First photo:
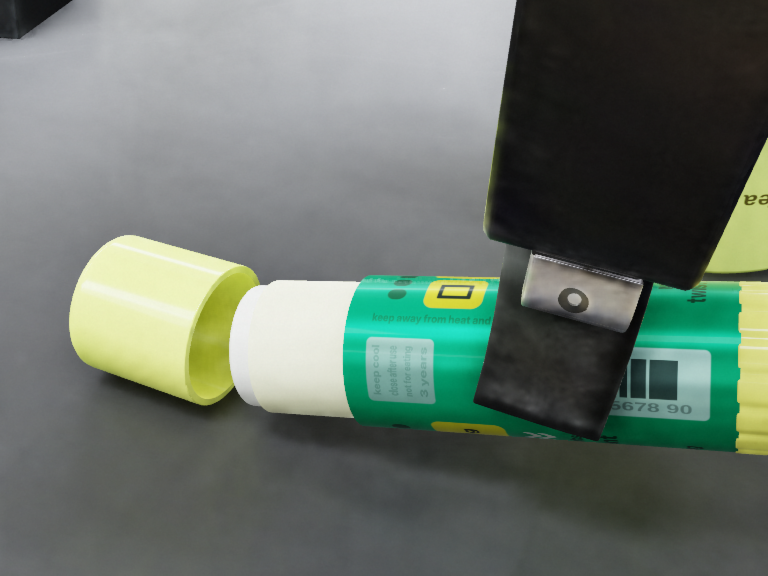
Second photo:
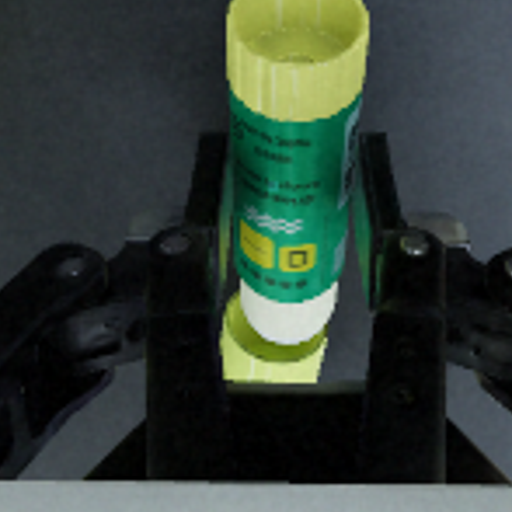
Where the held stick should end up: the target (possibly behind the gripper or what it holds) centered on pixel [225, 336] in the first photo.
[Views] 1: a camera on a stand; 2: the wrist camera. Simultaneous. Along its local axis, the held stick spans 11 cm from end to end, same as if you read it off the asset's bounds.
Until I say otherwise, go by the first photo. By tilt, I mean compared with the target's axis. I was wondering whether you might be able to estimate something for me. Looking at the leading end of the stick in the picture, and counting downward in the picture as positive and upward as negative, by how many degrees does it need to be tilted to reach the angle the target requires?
-13.4°

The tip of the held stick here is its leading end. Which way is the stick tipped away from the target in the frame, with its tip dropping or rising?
dropping

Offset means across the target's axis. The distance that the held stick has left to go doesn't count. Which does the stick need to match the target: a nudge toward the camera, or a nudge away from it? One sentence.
It needs a nudge away from the camera.

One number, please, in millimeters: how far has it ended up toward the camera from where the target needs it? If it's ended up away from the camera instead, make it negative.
+2.5 mm
